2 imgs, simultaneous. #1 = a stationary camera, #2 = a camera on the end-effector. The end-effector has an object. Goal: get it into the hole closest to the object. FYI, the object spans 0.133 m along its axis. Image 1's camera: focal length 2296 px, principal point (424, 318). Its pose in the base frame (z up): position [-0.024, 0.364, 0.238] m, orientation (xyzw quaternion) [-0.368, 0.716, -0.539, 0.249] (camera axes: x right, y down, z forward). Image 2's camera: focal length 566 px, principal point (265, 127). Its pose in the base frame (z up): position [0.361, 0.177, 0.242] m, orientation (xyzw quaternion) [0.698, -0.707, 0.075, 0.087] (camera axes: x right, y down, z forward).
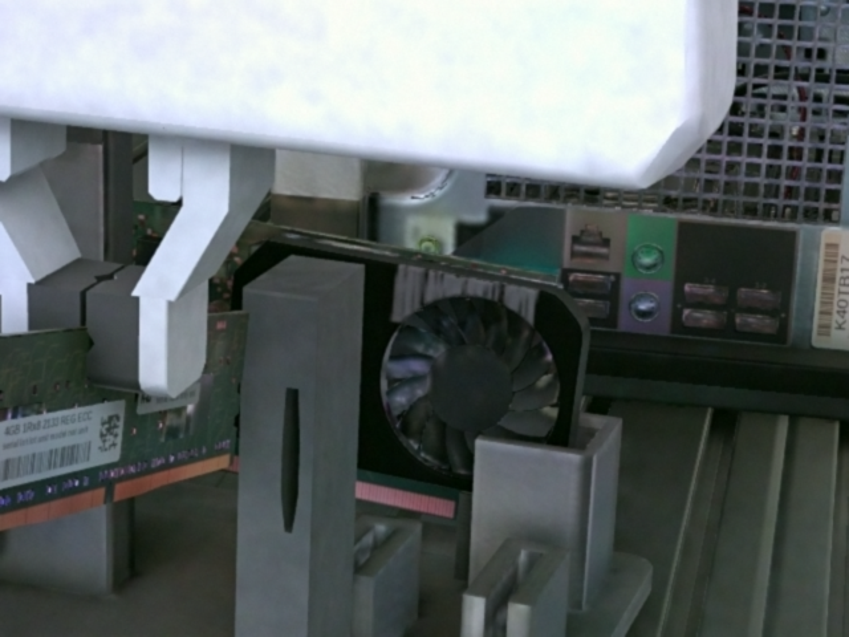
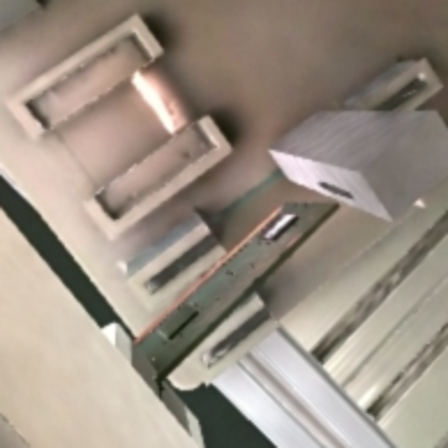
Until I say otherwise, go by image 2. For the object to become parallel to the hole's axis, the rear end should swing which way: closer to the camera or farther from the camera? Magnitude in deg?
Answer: 13° farther
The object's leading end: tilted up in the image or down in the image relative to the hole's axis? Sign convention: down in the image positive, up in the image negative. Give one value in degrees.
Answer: -5
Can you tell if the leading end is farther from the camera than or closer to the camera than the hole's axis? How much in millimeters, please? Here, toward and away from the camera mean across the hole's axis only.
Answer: 20 mm closer
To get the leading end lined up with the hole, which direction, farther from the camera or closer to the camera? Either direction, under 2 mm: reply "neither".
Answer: farther
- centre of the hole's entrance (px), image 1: (290, 461)
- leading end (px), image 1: (238, 388)
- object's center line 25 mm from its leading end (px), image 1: (191, 397)
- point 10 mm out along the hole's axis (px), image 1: (272, 477)
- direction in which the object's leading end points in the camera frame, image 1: [0.27, -0.04, 0.96]
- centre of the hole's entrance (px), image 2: (333, 189)
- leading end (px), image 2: (310, 204)
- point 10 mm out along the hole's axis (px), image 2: (309, 208)
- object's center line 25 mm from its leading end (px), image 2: (247, 264)
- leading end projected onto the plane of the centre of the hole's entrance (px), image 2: (343, 178)
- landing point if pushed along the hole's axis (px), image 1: (261, 370)
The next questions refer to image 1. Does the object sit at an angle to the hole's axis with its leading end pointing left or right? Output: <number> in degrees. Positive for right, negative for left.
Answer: -2
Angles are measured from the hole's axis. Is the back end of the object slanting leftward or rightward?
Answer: It slants rightward.
